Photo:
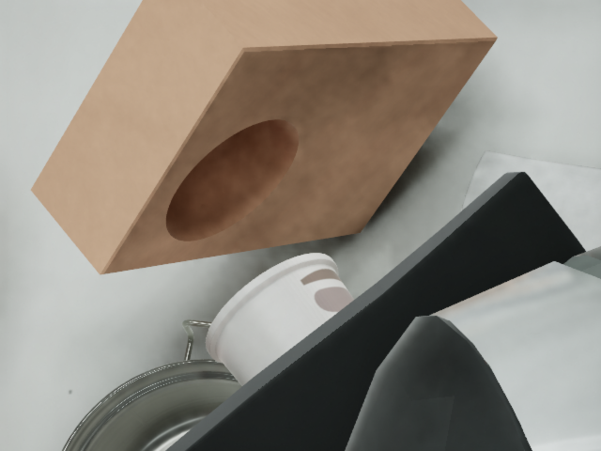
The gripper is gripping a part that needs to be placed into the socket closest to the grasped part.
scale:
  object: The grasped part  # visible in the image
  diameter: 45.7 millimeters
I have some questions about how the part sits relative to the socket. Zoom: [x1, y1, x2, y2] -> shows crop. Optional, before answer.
[0, 0, 370, 370]
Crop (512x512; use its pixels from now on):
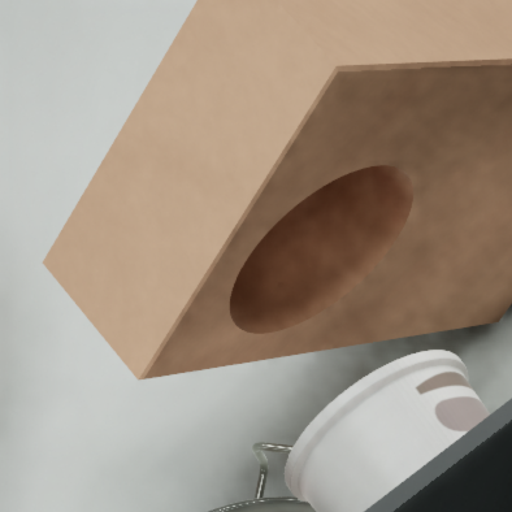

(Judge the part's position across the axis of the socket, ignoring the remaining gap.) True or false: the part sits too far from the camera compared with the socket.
True

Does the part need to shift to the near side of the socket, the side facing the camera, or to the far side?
near

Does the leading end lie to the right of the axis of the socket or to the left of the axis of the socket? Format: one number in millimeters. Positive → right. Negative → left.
-16

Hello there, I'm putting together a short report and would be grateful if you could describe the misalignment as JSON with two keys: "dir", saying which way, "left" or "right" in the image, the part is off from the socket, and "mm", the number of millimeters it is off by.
{"dir": "left", "mm": 16}

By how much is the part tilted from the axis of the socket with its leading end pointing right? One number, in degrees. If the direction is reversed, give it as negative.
3.4

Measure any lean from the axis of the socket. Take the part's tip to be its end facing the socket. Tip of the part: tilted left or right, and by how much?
Right by 3.4°

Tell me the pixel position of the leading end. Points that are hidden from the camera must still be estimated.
[373, 422]

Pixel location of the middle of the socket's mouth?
[322, 250]

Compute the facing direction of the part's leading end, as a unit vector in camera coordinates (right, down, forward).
[-0.56, -0.72, 0.41]

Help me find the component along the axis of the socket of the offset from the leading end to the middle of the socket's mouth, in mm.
36 mm

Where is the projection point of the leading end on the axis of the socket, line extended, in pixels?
[424, 366]

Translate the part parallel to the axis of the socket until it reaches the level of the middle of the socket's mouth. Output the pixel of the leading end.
[274, 306]
